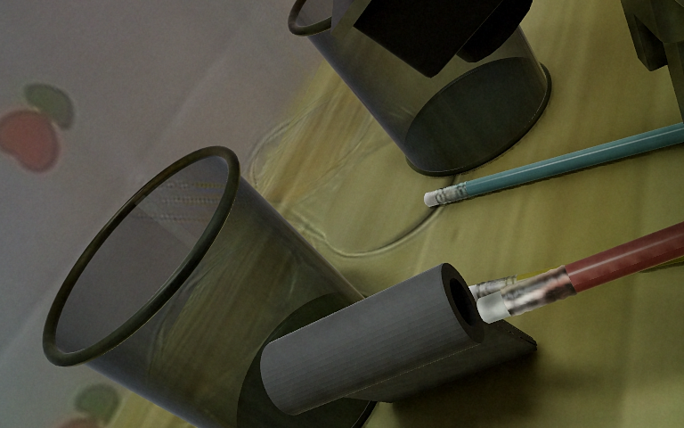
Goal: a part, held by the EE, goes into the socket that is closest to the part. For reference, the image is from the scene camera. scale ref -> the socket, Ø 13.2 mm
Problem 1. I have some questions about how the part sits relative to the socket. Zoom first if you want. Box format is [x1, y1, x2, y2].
[390, 218, 600, 428]
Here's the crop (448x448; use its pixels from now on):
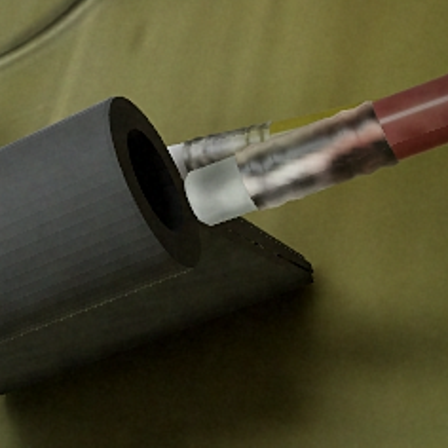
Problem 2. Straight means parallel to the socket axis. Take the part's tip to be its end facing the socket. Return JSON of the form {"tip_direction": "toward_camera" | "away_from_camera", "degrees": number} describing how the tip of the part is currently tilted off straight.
{"tip_direction": "toward_camera", "degrees": 3}
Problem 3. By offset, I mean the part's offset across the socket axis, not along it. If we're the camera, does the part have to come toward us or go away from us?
toward us
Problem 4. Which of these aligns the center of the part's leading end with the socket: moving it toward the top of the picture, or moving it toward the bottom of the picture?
up
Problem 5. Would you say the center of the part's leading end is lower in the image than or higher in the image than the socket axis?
lower
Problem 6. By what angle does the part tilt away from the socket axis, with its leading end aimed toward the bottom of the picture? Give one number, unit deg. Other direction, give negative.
-2
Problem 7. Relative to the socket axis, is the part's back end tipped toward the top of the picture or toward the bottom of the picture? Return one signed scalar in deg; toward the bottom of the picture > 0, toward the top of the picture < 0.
2
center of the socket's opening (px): [155, 179]
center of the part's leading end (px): [194, 200]
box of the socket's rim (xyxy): [127, 128, 183, 233]
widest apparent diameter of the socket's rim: 115 px
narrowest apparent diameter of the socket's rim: 32 px
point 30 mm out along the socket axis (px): [401, 76]
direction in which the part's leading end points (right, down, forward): [-0.84, 0.40, 0.36]
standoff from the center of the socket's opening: 3 mm
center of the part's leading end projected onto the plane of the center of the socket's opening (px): [173, 209]
